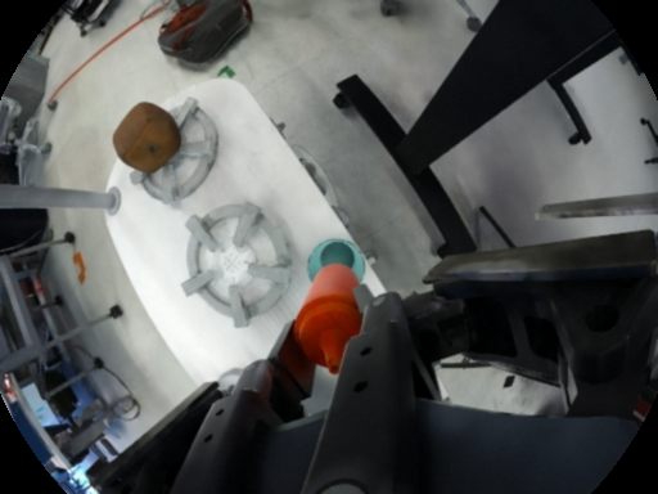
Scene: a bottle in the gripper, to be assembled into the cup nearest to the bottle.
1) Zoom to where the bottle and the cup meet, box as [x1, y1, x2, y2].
[240, 200, 410, 370]
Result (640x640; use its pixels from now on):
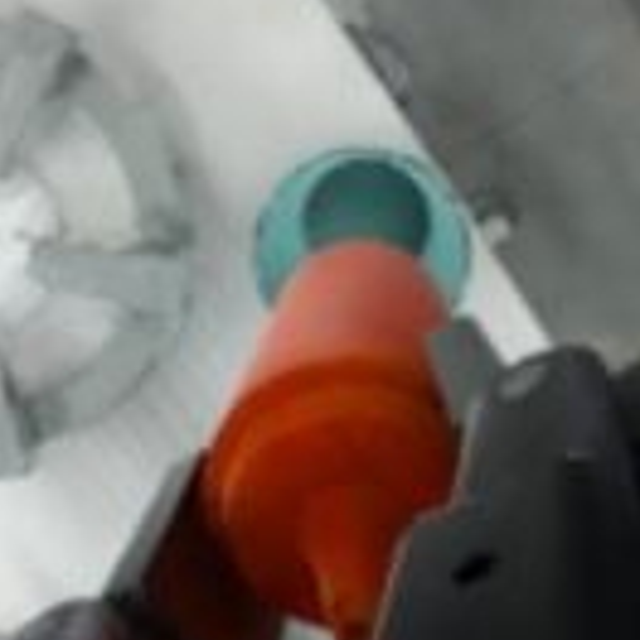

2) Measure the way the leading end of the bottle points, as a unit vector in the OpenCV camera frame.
[0.04, -0.09, 1.00]

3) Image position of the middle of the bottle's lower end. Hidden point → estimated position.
x=361, y=323

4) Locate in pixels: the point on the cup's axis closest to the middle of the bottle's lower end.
x=360, y=269

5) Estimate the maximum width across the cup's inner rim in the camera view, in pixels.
209 px

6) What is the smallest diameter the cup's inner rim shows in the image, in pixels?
204 px

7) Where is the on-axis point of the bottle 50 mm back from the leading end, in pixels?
x=358, y=405

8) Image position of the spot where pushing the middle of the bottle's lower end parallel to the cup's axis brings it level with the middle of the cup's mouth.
x=363, y=307

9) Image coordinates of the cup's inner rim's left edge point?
x=256, y=256

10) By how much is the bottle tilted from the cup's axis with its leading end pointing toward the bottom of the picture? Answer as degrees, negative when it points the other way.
-1

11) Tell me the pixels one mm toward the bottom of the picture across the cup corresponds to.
4.6

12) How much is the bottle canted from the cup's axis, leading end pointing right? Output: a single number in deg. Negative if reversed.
-1

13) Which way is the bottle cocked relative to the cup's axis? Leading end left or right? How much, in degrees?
left, 1°

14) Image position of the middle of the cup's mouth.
x=361, y=257

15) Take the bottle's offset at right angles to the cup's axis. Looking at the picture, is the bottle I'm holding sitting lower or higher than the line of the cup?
lower

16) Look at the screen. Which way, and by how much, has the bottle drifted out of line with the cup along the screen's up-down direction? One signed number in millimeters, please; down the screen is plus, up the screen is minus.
+11 mm
